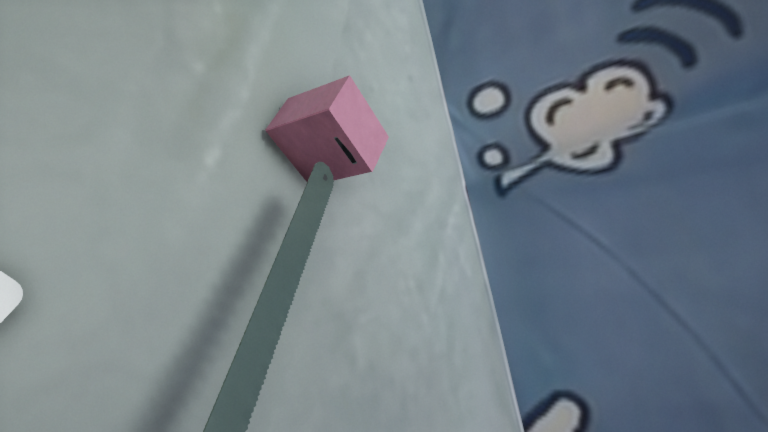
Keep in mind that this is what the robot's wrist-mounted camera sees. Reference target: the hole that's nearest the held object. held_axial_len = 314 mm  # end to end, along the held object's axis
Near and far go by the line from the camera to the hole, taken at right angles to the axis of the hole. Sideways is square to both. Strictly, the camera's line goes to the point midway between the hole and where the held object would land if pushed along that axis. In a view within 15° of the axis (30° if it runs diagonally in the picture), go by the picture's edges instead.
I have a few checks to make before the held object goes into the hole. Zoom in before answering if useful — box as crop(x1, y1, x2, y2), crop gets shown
crop(250, 50, 420, 220)
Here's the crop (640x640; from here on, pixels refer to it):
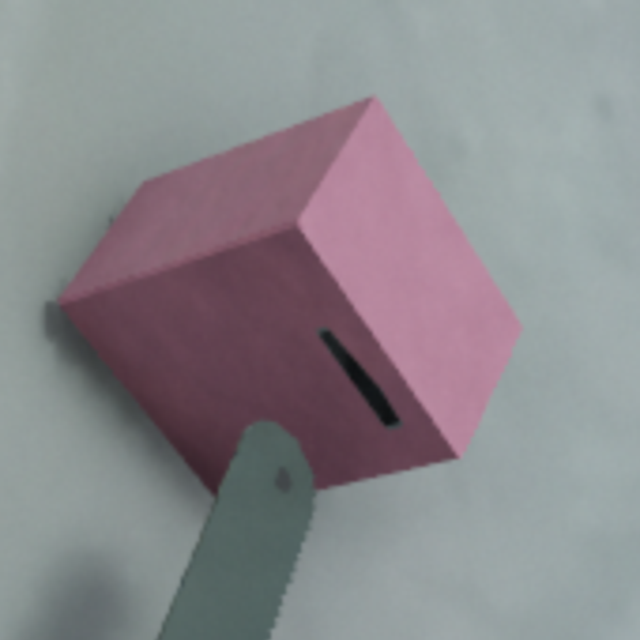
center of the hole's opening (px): (361, 378)
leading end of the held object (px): (293, 440)
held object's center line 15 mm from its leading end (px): (254, 541)
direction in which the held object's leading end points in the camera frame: [0.17, -0.70, 0.69]
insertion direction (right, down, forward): [0.30, -0.73, 0.62]

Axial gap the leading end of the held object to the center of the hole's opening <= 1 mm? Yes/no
no
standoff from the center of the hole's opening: 13.9 mm
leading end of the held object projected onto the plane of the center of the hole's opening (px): (342, 351)

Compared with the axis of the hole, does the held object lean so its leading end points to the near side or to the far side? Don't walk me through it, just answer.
far side

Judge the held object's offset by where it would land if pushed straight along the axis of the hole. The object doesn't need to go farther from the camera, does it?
Yes, it does.

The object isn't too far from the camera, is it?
No, it isn't.
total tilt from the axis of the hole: 9°
